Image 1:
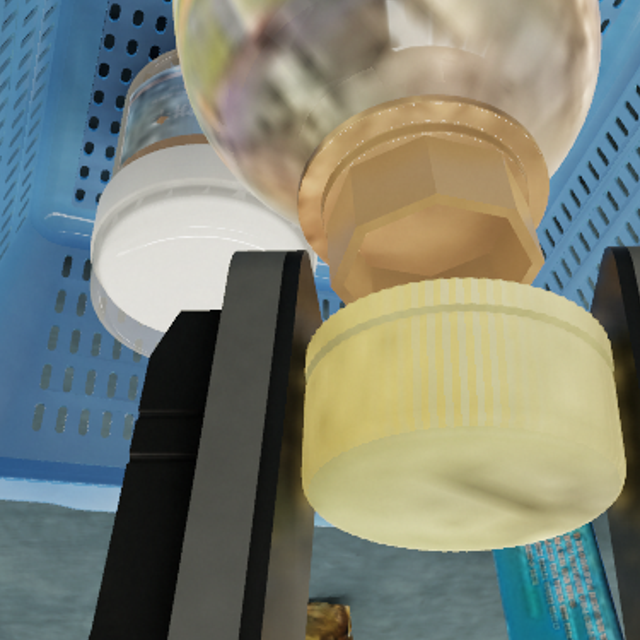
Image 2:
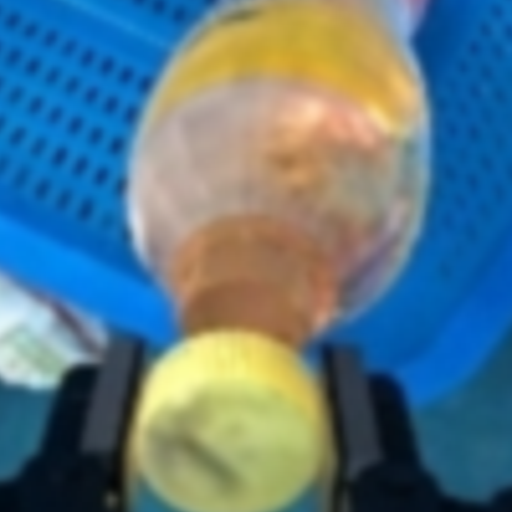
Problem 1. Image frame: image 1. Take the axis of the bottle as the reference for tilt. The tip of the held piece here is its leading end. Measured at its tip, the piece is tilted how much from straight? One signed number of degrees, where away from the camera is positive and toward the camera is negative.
-7.0°
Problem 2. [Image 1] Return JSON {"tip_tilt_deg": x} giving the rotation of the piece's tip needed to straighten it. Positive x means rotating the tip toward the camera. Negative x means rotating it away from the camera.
{"tip_tilt_deg": -7.0}
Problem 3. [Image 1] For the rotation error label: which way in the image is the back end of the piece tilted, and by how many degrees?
Left, 7.8°
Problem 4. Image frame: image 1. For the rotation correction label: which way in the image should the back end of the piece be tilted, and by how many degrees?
Right, 7.8°
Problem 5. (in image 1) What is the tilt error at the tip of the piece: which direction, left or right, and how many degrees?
Right, 7.8°
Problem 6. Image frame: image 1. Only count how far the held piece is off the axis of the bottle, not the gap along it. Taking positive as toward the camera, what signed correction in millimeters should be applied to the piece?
-4.5 mm
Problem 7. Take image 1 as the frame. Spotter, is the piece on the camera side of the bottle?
Yes
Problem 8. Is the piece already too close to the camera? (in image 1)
Yes
